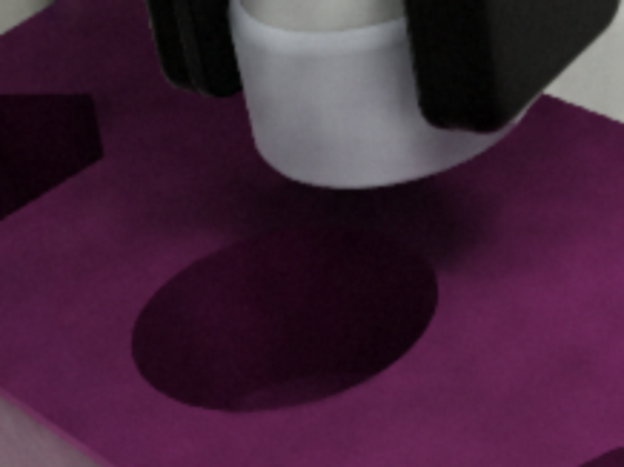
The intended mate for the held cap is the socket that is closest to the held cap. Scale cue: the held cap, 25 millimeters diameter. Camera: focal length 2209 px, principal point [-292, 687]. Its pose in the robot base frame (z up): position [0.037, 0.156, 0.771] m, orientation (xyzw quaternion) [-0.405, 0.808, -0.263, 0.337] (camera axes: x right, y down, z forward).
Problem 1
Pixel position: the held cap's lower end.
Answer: [393, 110]
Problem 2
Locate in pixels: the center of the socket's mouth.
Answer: [281, 315]
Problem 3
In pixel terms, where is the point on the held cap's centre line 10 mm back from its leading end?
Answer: [377, 13]
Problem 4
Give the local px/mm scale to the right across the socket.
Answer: 10.9
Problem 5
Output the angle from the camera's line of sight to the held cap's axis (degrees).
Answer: 59
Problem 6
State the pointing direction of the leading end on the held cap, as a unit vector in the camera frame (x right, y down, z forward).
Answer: [0.34, 0.70, 0.63]
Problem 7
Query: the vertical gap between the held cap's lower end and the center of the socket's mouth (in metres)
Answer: 0.0139
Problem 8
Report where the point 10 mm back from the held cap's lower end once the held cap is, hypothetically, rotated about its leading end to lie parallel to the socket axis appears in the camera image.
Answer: [378, 13]
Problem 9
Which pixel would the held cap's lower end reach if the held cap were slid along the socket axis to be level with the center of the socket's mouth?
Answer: [413, 235]
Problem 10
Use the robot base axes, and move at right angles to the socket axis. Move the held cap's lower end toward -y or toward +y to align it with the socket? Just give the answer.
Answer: +y
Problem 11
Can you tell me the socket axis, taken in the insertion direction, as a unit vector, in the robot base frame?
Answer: [0.00, 0.00, -1.00]
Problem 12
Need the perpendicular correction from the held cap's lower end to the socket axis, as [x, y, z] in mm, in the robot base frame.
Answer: [0.6, 15.5, 0.0]
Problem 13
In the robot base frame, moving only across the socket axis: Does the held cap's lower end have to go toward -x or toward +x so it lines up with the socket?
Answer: +x
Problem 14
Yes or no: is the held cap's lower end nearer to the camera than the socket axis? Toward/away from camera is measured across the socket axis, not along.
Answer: no
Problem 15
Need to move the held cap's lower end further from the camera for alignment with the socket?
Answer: no
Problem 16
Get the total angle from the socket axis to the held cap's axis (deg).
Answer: 1
